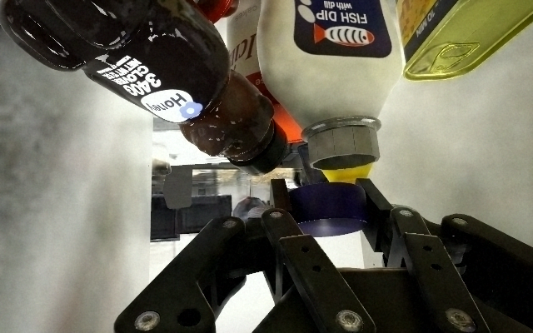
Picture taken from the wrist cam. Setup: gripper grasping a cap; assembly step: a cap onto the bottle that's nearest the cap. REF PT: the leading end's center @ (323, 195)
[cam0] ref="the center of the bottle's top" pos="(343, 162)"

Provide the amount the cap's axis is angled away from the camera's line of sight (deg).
71

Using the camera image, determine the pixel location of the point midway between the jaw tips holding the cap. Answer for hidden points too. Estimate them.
(318, 194)

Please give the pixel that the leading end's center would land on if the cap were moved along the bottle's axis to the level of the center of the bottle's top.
(320, 165)

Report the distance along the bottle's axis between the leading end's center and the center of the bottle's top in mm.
16.1 mm

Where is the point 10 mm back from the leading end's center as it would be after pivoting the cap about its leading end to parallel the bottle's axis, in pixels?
(325, 215)

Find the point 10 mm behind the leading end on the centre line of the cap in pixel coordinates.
(325, 215)

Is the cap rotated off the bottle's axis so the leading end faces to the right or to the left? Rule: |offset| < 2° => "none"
none

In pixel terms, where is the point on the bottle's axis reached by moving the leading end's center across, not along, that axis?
(347, 193)

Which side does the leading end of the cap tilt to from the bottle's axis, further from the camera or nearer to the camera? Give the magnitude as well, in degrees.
12° further

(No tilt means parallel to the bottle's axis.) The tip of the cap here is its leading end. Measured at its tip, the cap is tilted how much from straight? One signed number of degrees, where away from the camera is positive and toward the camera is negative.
+12°

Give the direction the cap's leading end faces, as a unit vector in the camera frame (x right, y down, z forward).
[-0.02, -0.91, 0.42]

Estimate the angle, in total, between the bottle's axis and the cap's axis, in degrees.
12
